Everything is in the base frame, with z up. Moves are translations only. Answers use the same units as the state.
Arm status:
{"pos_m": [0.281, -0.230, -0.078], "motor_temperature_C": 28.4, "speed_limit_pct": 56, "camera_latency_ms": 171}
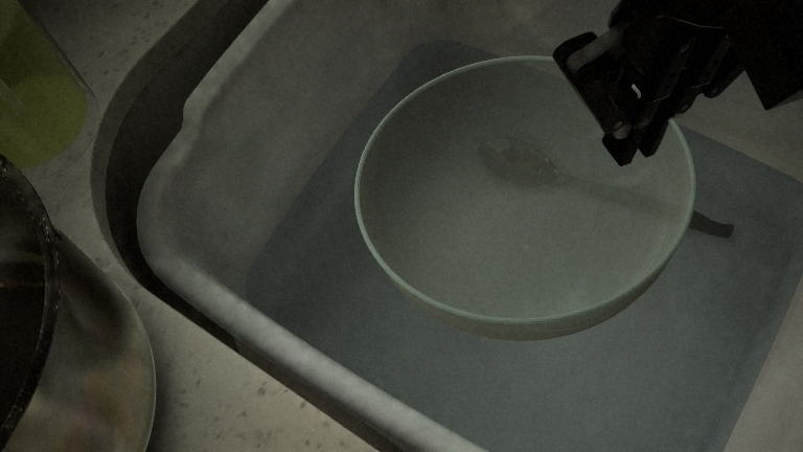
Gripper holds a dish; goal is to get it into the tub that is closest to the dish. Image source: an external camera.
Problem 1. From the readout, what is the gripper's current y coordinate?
-0.230
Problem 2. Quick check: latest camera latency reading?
171 ms
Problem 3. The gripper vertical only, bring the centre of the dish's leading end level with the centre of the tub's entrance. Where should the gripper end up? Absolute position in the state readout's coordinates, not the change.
[0.281, -0.230, -0.103]
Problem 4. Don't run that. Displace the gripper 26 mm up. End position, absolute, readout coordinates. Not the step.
[0.281, -0.230, -0.052]
